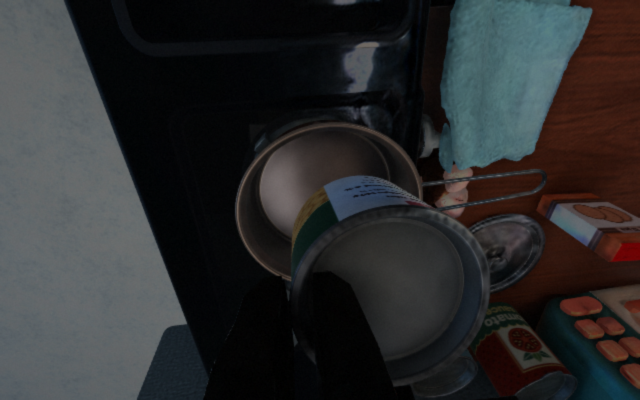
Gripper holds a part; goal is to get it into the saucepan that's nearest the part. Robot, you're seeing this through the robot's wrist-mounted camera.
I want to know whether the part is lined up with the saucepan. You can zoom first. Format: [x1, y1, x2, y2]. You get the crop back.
[150, 0, 540, 390]
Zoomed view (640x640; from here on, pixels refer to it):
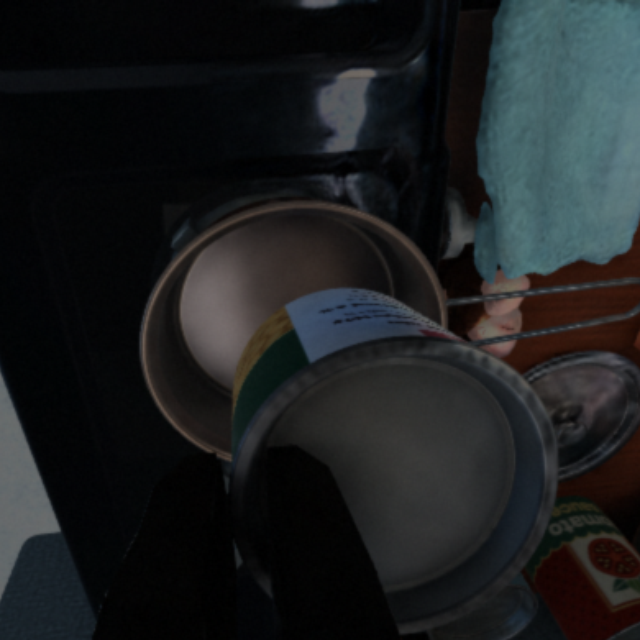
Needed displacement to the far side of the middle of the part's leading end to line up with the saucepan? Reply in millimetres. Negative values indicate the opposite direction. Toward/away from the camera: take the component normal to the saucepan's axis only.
-11.0
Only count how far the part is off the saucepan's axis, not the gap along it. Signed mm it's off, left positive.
-9.4 mm
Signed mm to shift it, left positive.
9.4 mm
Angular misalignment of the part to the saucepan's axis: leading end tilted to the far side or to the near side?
far side
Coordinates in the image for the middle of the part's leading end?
[341, 393]
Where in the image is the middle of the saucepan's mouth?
[297, 353]
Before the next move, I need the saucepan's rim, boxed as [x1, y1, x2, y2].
[150, 211, 436, 461]
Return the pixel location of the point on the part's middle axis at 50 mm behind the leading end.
[390, 484]
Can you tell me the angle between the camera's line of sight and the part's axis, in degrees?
25.1°
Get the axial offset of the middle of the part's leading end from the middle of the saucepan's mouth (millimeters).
11.8 mm
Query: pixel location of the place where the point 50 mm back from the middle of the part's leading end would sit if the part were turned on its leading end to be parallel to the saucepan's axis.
[390, 531]
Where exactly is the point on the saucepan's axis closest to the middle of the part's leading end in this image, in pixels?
[302, 374]
